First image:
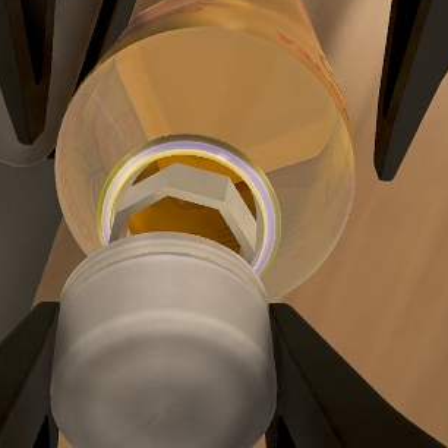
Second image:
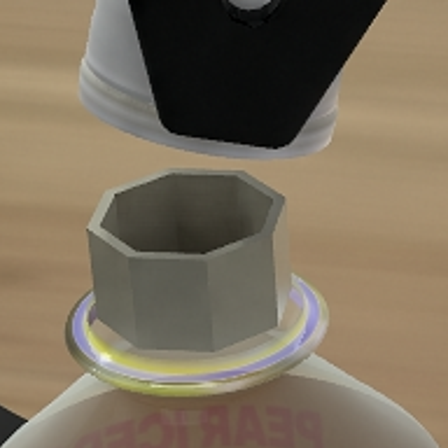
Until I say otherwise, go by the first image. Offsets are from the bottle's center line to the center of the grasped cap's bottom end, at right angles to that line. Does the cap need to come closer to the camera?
Yes.

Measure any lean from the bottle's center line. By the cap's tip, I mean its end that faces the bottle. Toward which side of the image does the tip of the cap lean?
Left

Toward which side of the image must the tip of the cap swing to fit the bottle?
Right

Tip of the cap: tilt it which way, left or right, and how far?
11° to the right

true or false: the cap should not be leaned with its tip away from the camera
false
